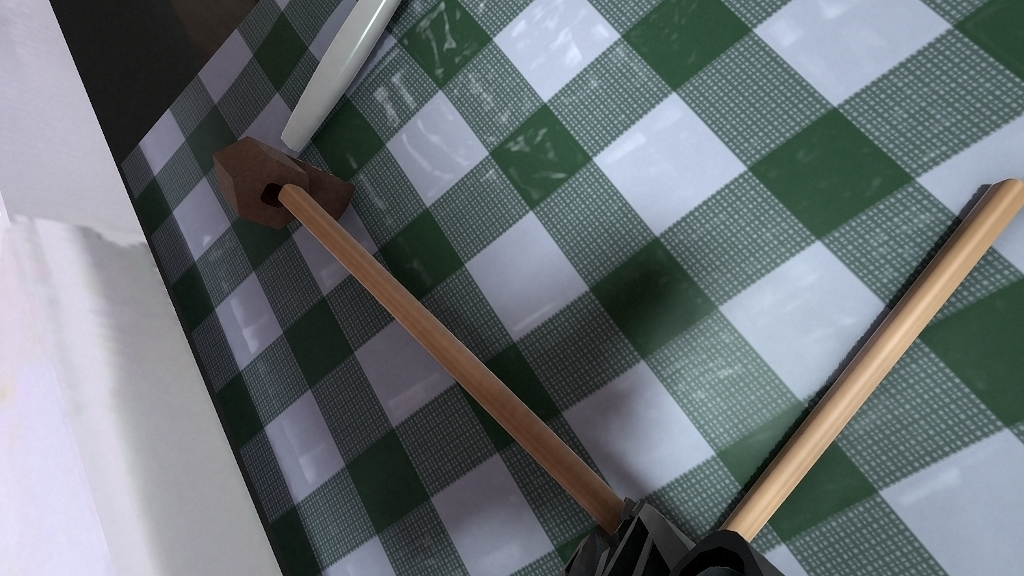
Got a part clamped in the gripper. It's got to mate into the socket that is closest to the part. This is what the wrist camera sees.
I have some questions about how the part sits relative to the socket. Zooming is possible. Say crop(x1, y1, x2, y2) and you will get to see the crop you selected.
crop(250, 120, 380, 250)
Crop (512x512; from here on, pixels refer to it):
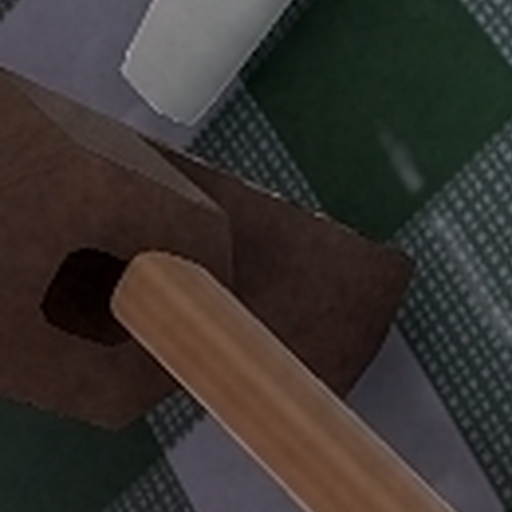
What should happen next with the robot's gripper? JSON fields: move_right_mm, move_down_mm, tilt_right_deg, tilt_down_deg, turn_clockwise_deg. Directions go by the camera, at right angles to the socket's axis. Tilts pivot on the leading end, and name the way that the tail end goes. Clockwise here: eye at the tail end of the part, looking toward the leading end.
{"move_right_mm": -3.1, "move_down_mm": 1.5, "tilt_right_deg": -6, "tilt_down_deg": -15, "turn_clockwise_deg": 0}
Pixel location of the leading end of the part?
(151, 283)
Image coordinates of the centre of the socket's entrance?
(99, 297)
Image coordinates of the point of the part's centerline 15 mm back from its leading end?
(271, 402)
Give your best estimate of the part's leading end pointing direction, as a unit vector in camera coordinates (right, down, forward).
[-0.73, -0.63, 0.28]
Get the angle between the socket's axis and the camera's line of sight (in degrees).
27°
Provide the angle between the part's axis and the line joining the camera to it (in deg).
44°
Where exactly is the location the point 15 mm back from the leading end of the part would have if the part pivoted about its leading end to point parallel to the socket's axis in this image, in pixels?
(234, 366)
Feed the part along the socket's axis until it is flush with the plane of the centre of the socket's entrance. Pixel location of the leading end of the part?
(133, 265)
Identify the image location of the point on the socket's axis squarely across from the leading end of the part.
(117, 317)
